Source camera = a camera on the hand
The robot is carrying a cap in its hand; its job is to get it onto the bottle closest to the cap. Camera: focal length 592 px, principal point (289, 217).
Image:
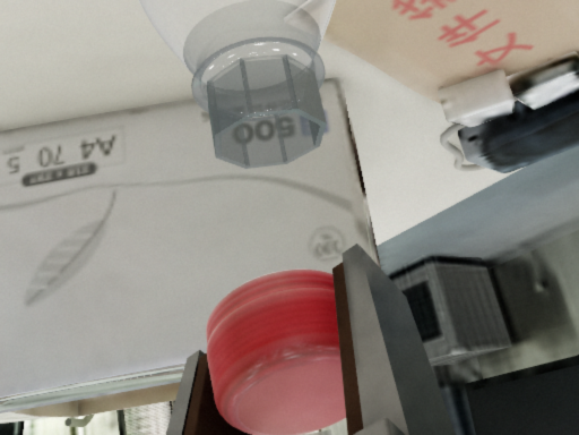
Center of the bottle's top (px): (269, 141)
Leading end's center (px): (283, 320)
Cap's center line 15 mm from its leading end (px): (299, 385)
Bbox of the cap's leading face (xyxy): [205, 267, 358, 365]
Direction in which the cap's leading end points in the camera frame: [-0.20, -0.68, 0.70]
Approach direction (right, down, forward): [-0.18, -0.91, 0.36]
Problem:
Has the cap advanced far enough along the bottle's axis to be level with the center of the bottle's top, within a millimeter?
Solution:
No
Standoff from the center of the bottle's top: 41 mm
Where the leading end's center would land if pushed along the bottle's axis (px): (252, 143)
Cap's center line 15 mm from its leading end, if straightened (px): (297, 395)
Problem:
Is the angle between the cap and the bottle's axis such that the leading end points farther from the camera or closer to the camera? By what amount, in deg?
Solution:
Farther, 24 deg
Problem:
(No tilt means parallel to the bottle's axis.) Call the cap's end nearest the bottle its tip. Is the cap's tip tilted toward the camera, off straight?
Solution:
No.
